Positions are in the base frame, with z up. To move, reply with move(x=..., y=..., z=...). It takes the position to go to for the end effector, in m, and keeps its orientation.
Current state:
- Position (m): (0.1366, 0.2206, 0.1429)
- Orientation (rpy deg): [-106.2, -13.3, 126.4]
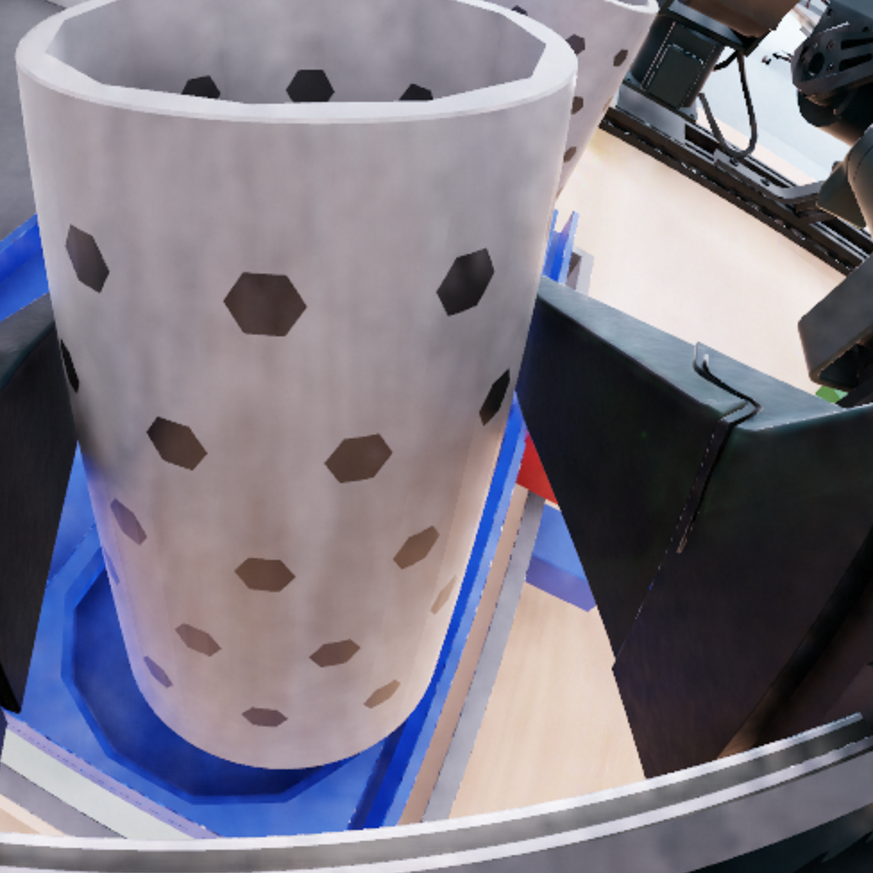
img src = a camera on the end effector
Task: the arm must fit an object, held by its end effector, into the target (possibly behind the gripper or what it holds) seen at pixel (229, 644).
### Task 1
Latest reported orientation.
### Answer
[-106.2, -13.3, 126.4]
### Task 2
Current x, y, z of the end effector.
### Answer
(0.1366, 0.2206, 0.1429)
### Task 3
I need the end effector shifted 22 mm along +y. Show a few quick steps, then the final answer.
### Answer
Now at (0.1366, 0.2206, 0.1429)
Move by (0.0000, 0.0220, 0.0000)
x: 0.1366 + 0.0000 = 0.1366
y: 0.2206 + 0.0220 = 0.2426
z: 0.1429 + 0.0000 = 0.1429
=> move(x=0.1366, y=0.2426, z=0.1429)
